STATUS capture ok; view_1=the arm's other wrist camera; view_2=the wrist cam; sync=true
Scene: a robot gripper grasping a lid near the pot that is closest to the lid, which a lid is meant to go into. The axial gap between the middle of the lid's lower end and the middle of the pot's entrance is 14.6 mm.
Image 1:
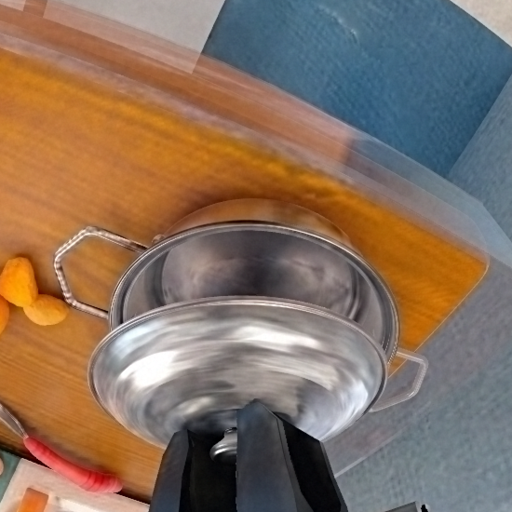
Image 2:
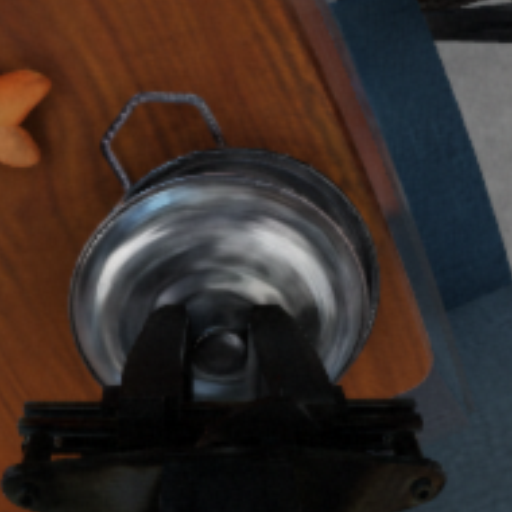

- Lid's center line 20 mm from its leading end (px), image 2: (221, 347)

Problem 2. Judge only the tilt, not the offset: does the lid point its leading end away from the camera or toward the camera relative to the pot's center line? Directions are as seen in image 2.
Toward

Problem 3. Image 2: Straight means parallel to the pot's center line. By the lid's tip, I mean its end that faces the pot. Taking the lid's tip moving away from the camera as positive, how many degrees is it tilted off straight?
-8°
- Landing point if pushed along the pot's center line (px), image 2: (220, 297)
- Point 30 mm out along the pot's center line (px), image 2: (239, 329)
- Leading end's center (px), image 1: (239, 391)
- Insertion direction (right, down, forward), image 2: [0.03, -0.42, 0.91]

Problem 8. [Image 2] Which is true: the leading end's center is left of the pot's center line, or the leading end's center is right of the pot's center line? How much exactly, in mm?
Left, 5.2 mm

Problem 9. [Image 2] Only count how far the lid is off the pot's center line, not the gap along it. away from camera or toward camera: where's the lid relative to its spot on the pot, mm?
away from camera, 0.8 mm

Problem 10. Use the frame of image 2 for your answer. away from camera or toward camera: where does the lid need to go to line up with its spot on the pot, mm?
toward camera, 0.8 mm
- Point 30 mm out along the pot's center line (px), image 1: (245, 424)
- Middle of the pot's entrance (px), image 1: (252, 350)
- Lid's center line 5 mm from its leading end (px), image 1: (239, 405)
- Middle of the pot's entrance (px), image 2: (235, 294)
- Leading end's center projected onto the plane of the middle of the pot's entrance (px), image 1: (242, 358)

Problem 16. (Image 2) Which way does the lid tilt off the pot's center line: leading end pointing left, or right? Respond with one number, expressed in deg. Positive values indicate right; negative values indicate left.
1
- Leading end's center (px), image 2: (221, 313)
